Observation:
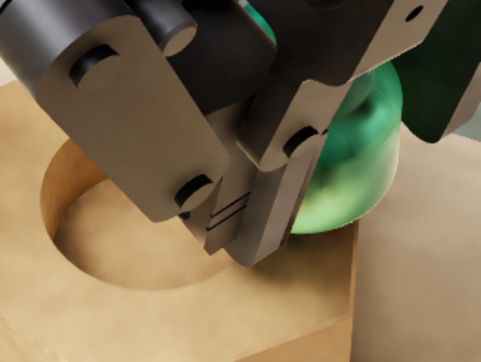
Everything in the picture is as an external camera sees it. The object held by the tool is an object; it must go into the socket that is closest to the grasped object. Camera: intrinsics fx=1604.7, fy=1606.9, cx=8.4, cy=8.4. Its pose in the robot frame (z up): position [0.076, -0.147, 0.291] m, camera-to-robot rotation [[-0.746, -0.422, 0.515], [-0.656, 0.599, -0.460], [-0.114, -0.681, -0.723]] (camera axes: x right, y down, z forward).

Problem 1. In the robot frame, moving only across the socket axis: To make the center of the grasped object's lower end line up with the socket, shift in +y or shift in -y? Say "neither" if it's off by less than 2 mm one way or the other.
+y
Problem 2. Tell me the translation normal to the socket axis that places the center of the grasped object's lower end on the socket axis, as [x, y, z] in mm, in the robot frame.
[14.9, 17.8, 0.0]
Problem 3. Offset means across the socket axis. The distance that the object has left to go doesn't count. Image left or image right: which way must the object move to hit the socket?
Image left
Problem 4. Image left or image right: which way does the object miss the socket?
Image right
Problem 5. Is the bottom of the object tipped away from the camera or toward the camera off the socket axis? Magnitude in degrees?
0°
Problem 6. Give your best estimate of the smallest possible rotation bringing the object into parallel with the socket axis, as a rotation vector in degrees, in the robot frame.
[-1, 0, 0]
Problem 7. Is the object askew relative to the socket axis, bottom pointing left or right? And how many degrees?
1° left
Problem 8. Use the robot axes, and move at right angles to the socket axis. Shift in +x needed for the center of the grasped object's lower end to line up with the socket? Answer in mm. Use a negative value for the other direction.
14.9
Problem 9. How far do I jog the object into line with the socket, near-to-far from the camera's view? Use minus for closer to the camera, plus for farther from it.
-5.1 mm
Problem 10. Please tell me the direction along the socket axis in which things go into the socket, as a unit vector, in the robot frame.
[0.00, 0.00, -1.00]
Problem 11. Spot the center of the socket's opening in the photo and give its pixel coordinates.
(153, 193)
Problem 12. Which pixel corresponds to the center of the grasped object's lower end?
(295, 155)
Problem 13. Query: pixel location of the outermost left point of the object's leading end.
(195, 156)
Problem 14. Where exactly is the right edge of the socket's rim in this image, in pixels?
(268, 192)
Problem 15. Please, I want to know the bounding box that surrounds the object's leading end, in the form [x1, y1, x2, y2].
[195, 79, 396, 237]
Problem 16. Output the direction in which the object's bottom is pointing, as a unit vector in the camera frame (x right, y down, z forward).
[0.10, 0.68, 0.72]
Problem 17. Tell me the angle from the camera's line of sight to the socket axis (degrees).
37
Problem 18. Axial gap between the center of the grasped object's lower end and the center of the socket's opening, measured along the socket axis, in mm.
2.8 mm
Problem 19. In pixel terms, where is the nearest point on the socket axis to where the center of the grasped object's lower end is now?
(152, 183)
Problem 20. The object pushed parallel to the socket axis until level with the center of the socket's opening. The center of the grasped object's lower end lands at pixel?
(295, 165)
